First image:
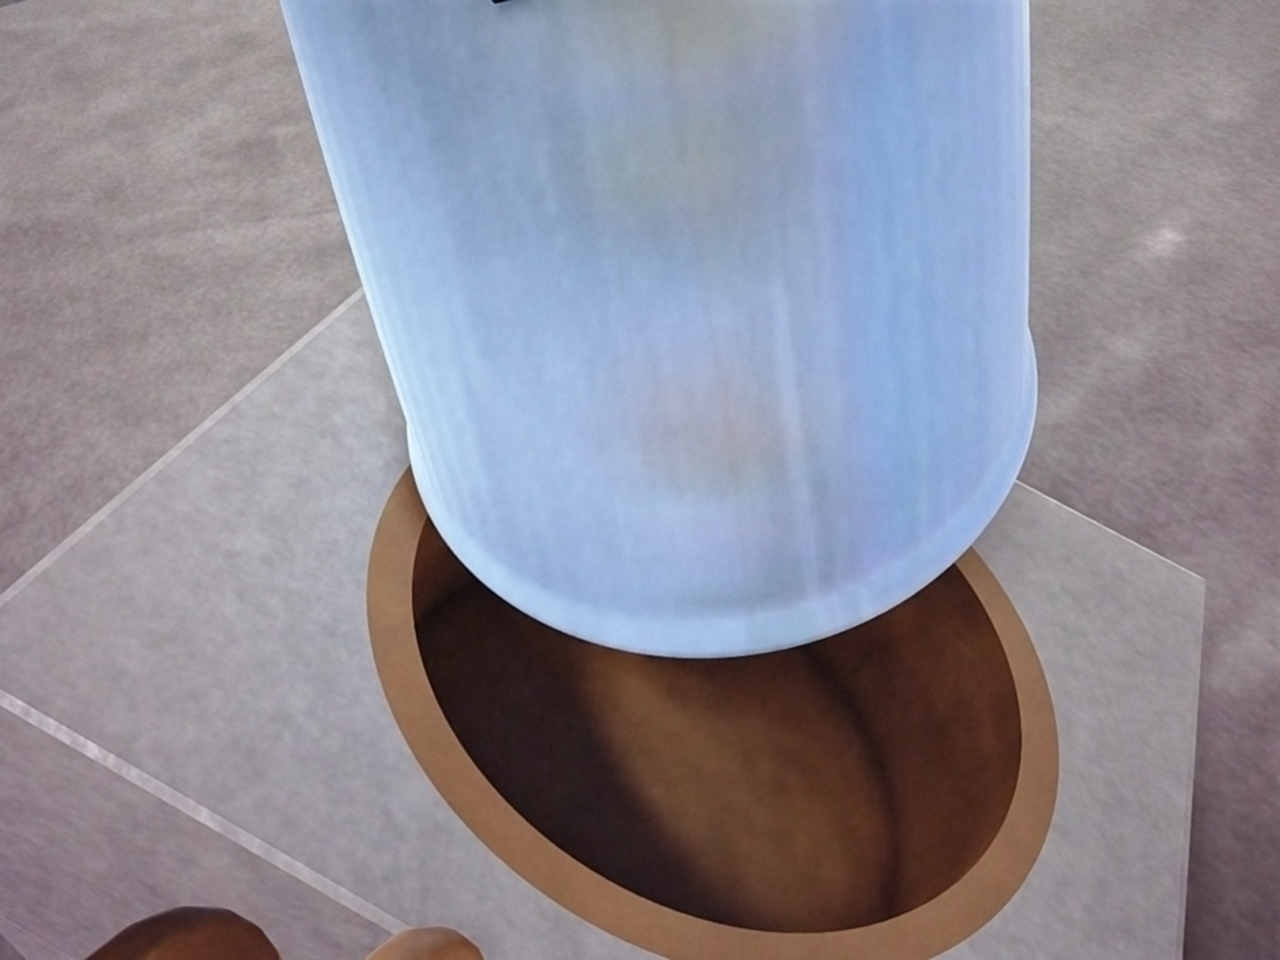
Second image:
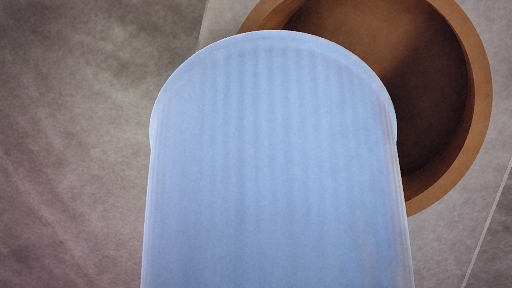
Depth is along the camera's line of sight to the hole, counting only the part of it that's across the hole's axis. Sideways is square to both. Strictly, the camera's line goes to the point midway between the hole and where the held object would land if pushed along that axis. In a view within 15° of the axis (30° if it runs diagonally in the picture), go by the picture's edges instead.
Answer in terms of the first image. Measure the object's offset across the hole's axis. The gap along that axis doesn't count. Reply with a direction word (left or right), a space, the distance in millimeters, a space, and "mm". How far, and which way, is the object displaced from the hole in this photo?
left 17.6 mm
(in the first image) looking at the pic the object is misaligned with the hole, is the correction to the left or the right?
to the right
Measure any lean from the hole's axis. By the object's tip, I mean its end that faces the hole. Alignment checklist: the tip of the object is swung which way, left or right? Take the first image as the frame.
right
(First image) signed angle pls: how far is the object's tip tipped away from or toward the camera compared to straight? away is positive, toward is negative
+21°
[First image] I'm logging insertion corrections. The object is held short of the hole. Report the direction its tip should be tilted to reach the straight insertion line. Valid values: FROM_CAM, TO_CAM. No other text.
TO_CAM
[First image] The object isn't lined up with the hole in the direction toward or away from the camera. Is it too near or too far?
Too far
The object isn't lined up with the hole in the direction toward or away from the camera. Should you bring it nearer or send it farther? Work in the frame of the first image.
Nearer
